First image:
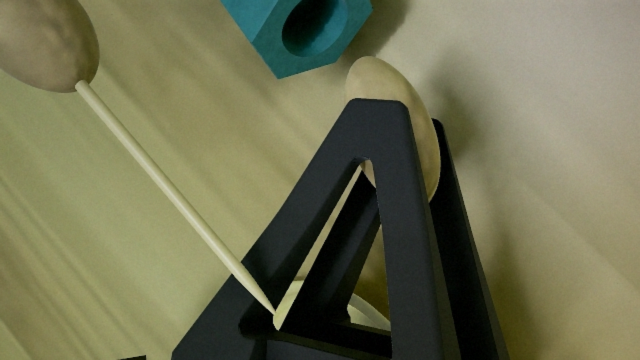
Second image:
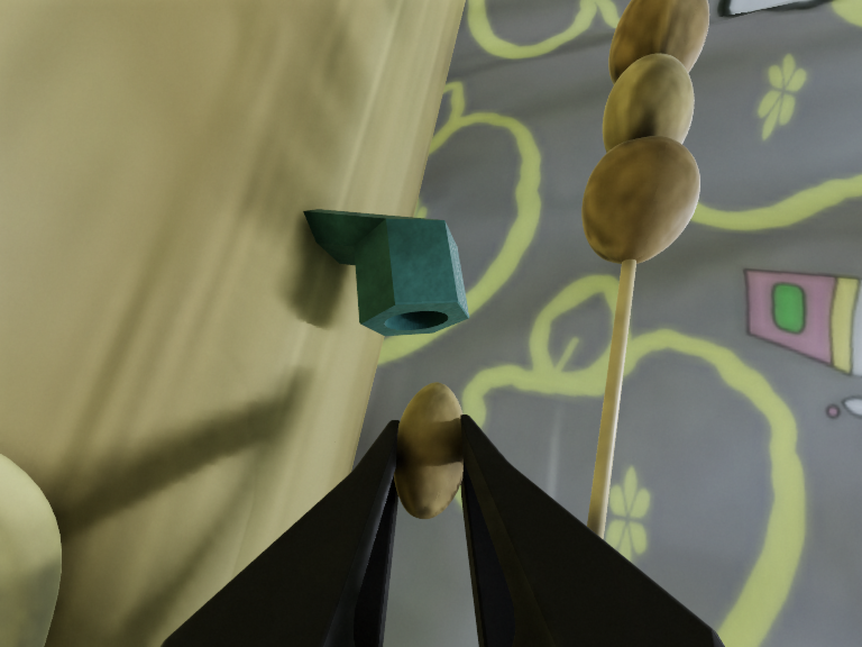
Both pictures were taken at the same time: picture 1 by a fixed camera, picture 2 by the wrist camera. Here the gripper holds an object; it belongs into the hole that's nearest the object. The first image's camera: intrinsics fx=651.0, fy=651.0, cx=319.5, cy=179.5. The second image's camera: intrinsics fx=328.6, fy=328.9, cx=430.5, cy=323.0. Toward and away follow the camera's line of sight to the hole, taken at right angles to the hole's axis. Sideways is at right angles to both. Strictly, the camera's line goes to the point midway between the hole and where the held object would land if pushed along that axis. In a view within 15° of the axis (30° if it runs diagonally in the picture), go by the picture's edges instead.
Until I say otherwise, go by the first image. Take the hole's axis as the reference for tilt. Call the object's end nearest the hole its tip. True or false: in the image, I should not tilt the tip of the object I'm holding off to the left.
False

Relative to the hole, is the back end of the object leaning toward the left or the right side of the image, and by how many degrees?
Toward the left side, 18 degrees

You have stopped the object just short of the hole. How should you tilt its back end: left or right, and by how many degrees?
Right, 18°

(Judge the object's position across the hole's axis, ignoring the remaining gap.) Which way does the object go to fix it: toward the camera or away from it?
Away from the camera, 5 mm.

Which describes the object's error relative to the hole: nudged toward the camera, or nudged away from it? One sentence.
It's nudged toward the camera.

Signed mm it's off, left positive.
-4 mm

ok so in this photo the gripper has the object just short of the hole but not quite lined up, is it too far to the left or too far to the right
too far to the right

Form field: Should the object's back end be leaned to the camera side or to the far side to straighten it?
The back end should be leaned 17° to the camera side.
